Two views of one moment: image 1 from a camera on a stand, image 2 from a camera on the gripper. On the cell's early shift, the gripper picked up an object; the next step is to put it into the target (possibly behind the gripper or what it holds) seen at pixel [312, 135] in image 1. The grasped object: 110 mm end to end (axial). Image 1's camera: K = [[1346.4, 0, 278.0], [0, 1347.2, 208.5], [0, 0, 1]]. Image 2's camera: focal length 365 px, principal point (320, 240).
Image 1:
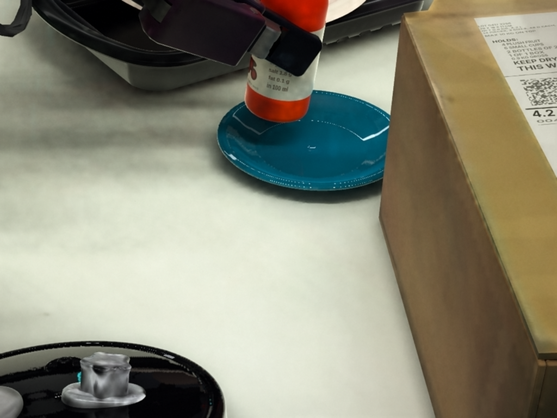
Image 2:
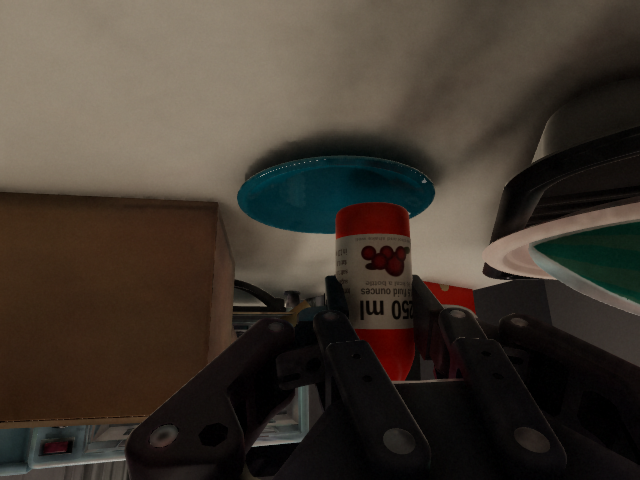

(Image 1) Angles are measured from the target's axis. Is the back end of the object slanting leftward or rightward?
It slants rightward.
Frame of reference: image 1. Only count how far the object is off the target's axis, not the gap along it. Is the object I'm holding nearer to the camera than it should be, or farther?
It's farther than it should be.
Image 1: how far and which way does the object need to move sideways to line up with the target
20.0 mm right
